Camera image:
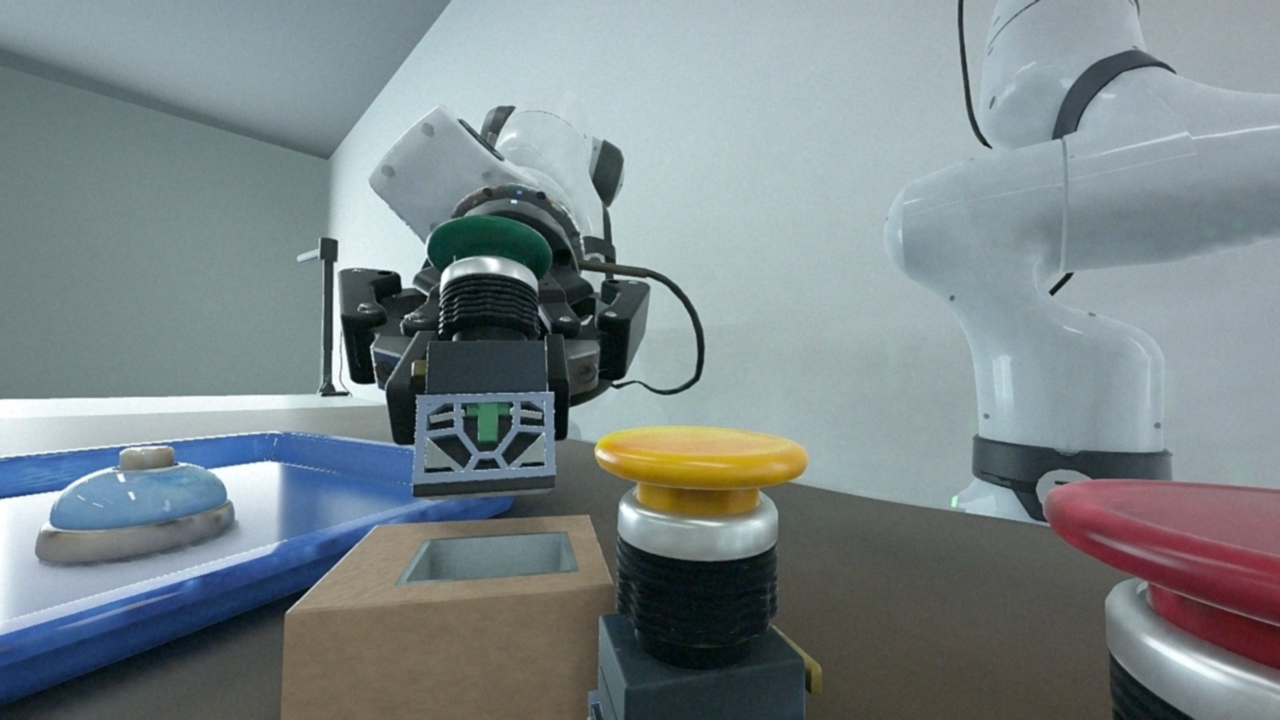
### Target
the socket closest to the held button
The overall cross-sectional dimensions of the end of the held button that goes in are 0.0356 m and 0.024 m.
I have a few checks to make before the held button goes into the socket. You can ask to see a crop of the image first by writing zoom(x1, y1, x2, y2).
zoom(130, 0, 790, 660)
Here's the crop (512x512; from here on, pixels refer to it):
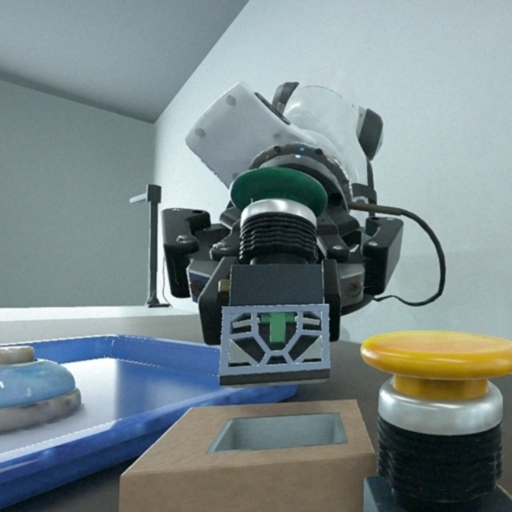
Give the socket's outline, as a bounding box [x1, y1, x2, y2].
[213, 413, 341, 451]
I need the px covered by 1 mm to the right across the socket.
2.9
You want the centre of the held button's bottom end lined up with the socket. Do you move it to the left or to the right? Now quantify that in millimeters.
right, 2.1 mm
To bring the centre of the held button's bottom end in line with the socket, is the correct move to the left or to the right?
right
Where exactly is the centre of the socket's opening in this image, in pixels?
(283, 429)
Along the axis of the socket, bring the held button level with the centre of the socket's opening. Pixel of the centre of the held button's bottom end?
(277, 430)
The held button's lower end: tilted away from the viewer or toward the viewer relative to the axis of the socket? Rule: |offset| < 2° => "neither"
toward
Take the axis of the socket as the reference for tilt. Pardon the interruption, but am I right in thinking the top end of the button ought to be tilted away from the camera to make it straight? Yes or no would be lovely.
No
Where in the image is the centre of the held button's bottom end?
(278, 384)
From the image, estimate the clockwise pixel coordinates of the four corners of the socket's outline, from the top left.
(233, 419), (336, 413), (341, 442), (213, 451)
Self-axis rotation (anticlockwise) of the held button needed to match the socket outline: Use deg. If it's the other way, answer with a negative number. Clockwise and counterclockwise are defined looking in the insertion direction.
-0.9
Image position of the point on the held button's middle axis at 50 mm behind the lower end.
(281, 255)
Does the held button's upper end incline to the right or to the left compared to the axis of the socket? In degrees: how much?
left, 0.6°
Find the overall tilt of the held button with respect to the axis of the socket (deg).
18.0°
